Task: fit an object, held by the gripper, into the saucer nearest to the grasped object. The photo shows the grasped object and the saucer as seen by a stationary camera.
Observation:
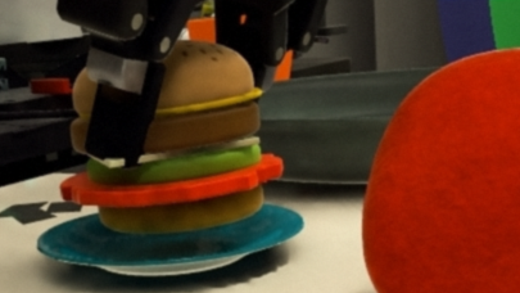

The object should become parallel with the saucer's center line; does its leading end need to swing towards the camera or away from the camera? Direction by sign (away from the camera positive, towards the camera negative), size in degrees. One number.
+1
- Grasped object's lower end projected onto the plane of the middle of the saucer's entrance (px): (182, 226)
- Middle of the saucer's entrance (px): (169, 228)
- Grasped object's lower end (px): (181, 218)
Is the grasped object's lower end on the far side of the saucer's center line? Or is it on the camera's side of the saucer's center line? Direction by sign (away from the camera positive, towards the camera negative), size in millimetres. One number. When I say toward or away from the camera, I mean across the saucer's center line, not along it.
+1.8
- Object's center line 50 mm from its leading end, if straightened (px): (171, 84)
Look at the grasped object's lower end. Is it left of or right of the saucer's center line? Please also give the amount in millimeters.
Right, 4.8 mm
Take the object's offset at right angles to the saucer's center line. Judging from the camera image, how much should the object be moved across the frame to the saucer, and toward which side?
4.8 mm toward the left
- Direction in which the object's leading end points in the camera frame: [0.10, 0.98, 0.16]
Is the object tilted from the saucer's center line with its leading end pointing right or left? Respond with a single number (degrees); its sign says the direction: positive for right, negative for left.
+1
